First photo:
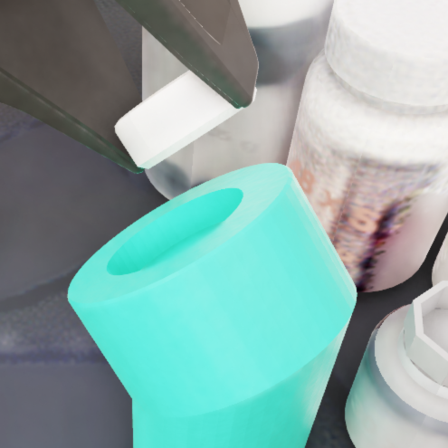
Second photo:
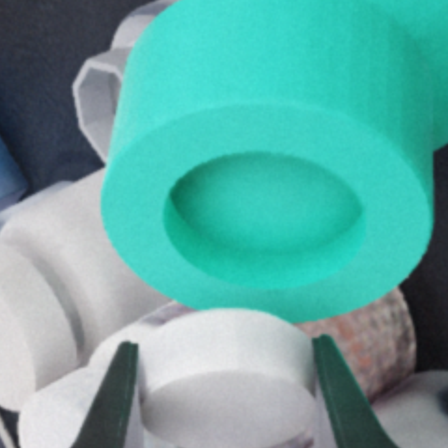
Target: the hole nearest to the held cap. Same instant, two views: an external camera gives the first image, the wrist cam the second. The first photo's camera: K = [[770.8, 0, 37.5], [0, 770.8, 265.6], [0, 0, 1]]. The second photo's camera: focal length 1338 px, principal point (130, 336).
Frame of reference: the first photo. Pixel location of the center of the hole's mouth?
(172, 230)
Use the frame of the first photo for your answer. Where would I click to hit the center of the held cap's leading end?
(200, 135)
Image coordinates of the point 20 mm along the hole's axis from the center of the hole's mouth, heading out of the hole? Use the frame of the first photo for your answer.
(119, 142)
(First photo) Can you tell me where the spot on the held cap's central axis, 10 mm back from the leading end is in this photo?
(173, 92)
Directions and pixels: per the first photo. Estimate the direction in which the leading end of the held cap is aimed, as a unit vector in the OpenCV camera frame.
[0.54, 0.84, 0.04]
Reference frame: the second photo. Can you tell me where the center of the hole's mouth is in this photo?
(263, 224)
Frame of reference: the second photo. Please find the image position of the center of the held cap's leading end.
(224, 350)
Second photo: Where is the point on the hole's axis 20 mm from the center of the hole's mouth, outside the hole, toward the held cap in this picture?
(253, 333)
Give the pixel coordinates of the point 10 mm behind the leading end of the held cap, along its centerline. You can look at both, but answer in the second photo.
(226, 409)
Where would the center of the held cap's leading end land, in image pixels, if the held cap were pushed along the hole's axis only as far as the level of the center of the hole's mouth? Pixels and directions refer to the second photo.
(230, 291)
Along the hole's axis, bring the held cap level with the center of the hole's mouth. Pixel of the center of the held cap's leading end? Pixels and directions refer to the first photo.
(228, 184)
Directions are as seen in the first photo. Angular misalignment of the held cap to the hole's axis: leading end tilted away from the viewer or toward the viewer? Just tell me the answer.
toward
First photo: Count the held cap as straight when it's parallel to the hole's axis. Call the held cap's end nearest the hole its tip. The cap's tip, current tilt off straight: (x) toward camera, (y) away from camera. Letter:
x
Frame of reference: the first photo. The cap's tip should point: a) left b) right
a
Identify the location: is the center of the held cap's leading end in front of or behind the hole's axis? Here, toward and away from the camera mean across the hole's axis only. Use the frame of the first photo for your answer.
behind
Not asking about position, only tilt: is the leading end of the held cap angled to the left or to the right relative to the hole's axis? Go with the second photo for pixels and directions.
left
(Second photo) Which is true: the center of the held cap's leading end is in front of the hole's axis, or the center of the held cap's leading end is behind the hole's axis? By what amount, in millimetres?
behind, 16.4 mm
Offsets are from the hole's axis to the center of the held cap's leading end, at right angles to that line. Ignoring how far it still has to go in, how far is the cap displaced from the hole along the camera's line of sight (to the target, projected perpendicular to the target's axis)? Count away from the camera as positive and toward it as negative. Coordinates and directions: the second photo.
+16.4 mm
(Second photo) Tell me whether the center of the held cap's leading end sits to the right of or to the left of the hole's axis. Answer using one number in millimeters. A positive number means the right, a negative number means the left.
-3.9
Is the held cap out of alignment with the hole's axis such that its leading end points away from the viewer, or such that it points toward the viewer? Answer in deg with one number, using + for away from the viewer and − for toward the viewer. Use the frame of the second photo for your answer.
-6
